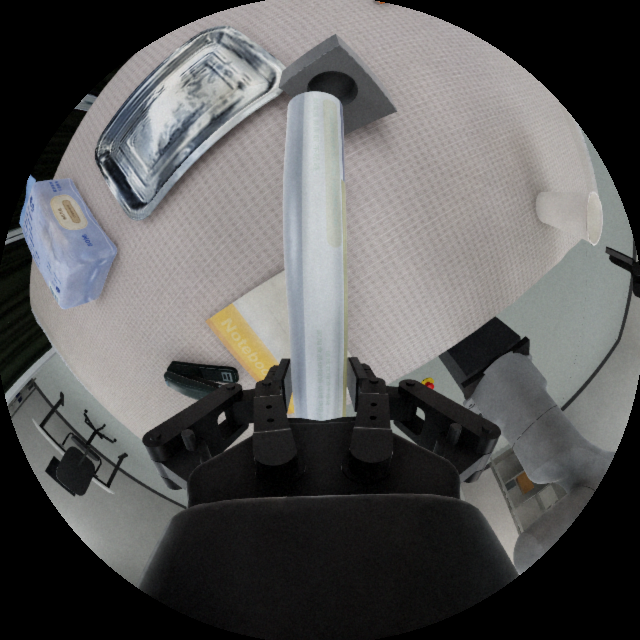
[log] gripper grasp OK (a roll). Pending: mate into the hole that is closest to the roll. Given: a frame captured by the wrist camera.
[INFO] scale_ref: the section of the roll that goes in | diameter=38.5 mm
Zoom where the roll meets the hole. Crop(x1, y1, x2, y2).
crop(180, 40, 460, 320)
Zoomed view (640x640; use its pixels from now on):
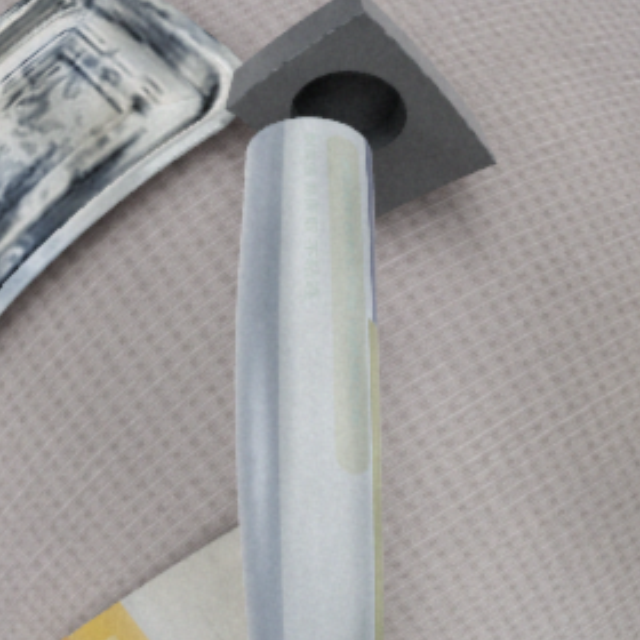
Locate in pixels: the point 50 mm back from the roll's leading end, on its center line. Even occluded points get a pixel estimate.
(310, 273)
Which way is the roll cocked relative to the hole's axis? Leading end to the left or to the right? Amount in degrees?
Right, 1°
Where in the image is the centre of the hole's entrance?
(348, 115)
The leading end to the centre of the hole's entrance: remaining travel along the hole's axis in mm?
28 mm
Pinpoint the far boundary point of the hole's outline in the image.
(349, 156)
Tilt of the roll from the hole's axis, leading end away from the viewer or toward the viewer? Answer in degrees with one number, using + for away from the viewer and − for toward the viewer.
-14
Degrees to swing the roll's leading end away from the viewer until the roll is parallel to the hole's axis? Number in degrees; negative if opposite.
14
